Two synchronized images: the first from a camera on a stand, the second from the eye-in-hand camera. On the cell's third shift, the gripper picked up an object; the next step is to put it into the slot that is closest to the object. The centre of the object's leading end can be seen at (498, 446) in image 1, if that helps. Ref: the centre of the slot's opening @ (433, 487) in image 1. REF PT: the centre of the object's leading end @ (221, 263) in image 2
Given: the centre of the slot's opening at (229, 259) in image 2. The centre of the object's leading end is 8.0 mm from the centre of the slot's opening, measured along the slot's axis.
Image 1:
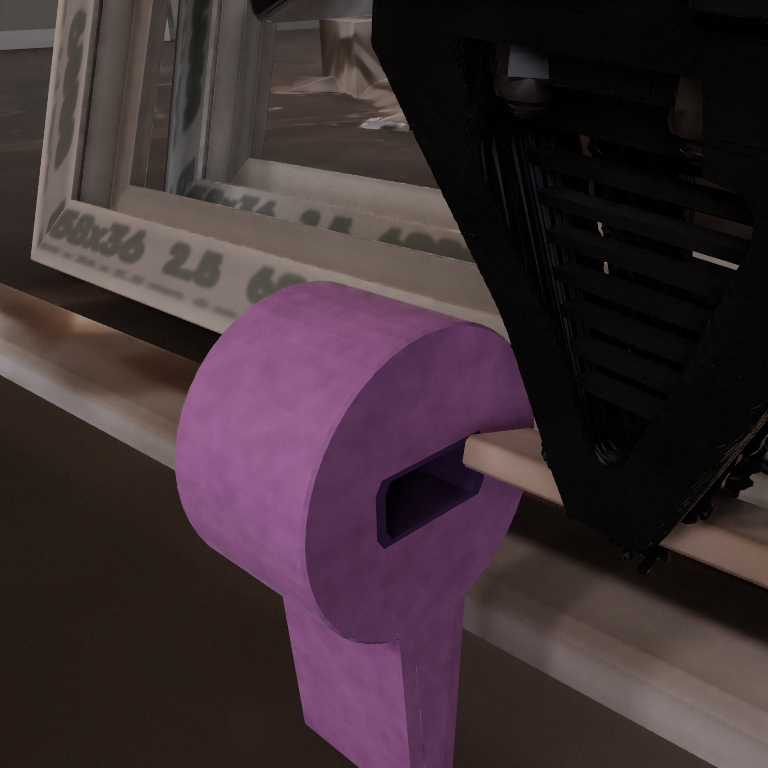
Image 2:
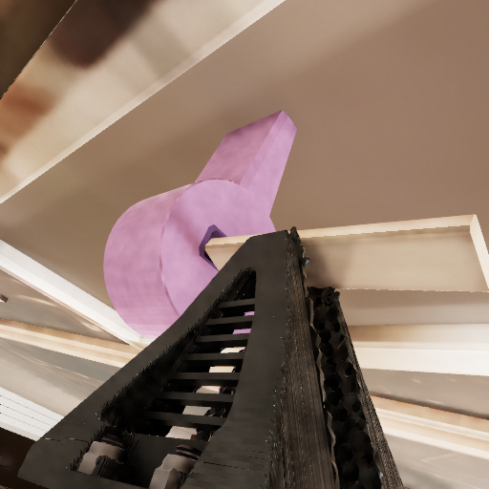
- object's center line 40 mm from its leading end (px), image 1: (709, 524)
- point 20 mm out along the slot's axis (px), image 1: (522, 529)
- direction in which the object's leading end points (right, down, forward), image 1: [-0.67, -0.23, 0.70]
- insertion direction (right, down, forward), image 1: [-0.70, -0.27, 0.66]
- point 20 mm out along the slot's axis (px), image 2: (270, 254)
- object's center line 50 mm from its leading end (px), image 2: (353, 258)
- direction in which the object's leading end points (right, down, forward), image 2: [-0.71, 0.05, 0.70]
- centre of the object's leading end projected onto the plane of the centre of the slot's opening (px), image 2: (206, 265)
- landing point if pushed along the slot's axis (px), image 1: (463, 432)
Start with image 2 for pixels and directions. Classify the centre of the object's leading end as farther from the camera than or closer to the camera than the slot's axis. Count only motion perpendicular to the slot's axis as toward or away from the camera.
closer
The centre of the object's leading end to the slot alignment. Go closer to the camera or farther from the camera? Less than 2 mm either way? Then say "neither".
farther
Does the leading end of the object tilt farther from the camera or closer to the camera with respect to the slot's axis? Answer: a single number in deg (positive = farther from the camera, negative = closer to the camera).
0
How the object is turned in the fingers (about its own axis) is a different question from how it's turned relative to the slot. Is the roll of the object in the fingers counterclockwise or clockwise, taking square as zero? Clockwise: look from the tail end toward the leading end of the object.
clockwise
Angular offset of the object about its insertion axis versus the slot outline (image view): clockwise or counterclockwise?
clockwise
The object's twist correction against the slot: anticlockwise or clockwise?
The twist correction is anticlockwise.
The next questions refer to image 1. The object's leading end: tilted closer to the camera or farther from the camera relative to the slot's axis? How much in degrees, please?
farther, 4 degrees
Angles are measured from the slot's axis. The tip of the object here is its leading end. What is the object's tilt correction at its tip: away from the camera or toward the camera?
The tip needs 4° toward the camera.
